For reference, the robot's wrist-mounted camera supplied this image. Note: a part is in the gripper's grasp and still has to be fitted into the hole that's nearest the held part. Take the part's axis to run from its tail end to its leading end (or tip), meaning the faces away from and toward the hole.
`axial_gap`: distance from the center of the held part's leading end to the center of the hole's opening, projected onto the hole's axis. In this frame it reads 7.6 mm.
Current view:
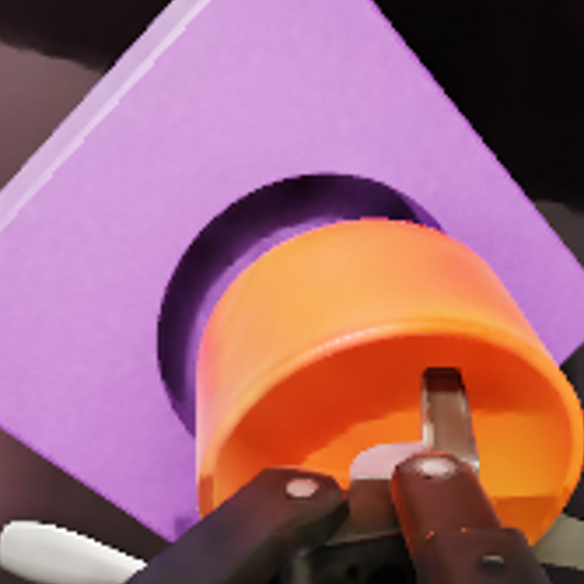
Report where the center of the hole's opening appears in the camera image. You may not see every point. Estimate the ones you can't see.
(321, 339)
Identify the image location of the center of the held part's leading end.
(357, 358)
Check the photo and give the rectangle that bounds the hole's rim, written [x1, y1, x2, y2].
[156, 172, 469, 482]
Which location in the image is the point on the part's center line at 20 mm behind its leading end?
(379, 429)
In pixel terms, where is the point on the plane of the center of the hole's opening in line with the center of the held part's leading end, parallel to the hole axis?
(345, 344)
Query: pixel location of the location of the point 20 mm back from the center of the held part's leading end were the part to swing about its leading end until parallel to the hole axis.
(395, 402)
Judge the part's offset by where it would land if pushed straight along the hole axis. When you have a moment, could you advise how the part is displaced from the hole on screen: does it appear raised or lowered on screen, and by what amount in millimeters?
Lowered, 1.5 mm
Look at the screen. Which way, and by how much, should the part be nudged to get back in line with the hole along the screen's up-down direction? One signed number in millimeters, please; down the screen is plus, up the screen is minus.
-1.5 mm
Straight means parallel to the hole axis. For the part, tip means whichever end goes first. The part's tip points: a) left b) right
b
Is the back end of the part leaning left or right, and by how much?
Left, 7°
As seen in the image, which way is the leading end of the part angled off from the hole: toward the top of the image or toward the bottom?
top
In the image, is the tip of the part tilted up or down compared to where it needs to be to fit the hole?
up
